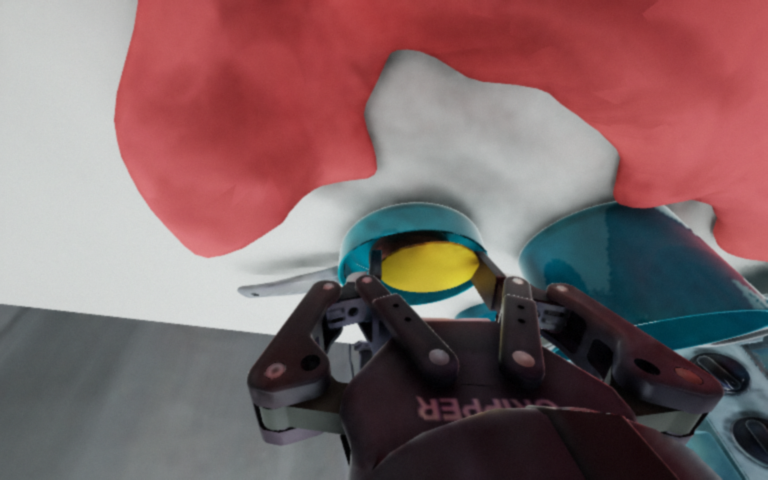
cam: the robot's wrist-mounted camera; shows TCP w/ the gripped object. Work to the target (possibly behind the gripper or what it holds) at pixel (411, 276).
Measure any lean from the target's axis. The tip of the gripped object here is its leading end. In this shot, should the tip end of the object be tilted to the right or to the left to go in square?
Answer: It should be tilted to the left.

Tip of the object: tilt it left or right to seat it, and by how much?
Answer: Left by 2°

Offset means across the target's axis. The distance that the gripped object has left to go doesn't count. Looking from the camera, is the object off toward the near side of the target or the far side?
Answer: Near side

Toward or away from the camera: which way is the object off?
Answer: Toward the camera

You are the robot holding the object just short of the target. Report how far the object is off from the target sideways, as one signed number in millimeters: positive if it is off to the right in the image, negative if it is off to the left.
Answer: +11.4 mm
